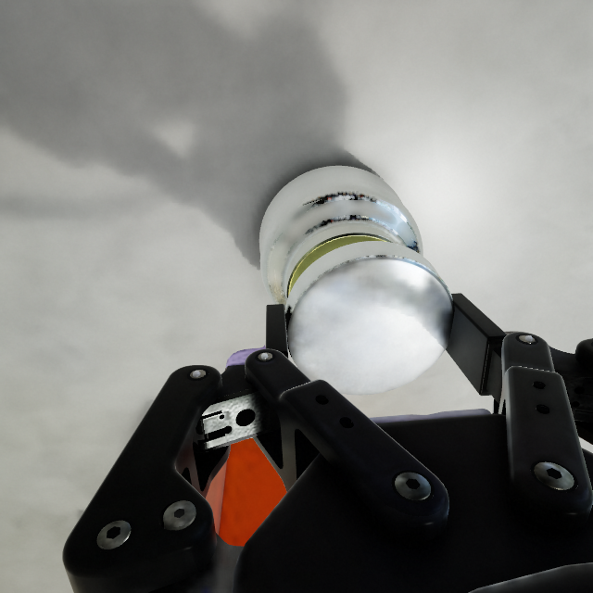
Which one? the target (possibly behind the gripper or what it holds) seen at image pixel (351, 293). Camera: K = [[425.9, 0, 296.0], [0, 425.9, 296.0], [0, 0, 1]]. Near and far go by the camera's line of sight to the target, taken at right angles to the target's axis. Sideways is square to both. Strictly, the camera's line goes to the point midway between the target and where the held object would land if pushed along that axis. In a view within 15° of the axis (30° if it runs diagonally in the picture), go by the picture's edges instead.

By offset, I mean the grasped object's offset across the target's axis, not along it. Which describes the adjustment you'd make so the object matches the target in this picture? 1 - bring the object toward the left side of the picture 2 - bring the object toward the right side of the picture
1
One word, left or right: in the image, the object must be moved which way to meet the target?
left
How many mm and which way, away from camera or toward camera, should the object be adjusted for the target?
2 mm away from the camera.
